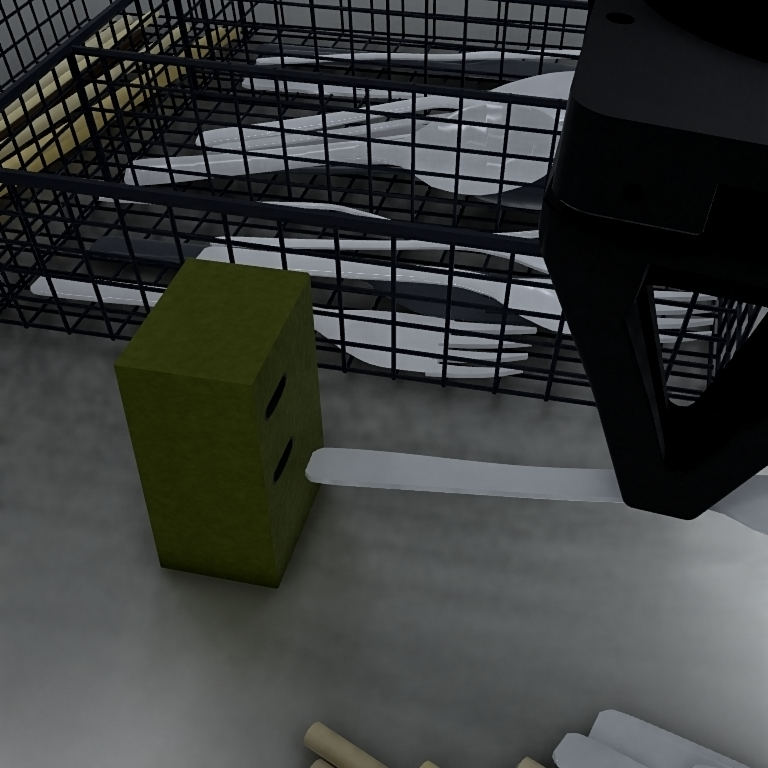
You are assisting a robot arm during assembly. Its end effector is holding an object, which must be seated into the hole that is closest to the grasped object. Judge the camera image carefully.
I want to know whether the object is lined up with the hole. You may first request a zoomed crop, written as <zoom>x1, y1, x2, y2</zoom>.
<zoom>170, 270, 490, 590</zoom>
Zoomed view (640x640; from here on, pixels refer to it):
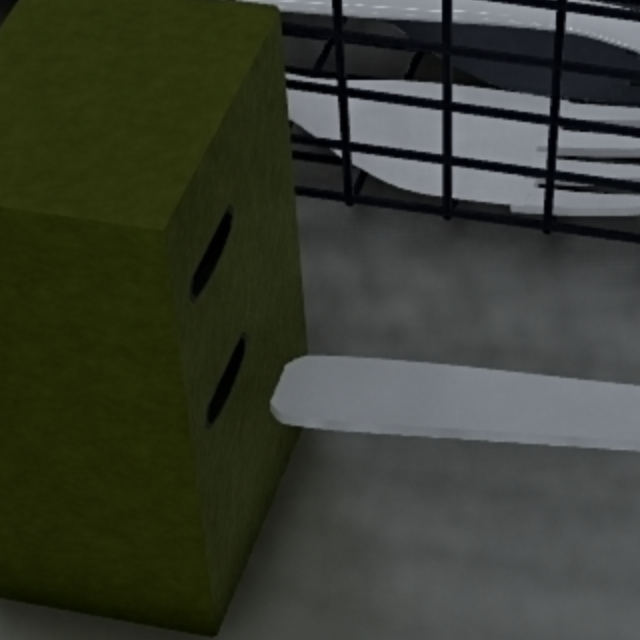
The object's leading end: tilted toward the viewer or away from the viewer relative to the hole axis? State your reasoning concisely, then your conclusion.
If it were straight, the object would be seen about 75° from end-on
It's seen about 70° from end-on
Its back end leans 75 - 70 = 5° toward the viewer, so its leading end points away from the viewer
=> away
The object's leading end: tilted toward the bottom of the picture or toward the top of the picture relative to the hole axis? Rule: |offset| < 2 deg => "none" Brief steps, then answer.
Leading end at [279, 387]
30 mm back along its center line: [541, 407]
If it were straight, that would be at [543, 429]
The difference has a component of 21.8 px toward the top of the picture
At about 9.28 px/mm, that's 21.8 / 9.28 = 2.3 mm
Its back end leans asin(2.3 / 30) = 4° that way, so its leading end points toward the bottom of the picture
=> down
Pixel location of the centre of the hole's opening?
[227, 382]
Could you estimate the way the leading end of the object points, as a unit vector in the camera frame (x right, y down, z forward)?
[-0.96, -0.05, 0.28]
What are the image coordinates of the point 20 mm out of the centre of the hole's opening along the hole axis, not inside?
[399, 410]
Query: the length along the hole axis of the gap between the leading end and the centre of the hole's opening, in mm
6.0 mm
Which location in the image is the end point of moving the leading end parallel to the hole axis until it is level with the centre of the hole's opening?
[227, 379]
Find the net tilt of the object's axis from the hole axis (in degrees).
7 deg
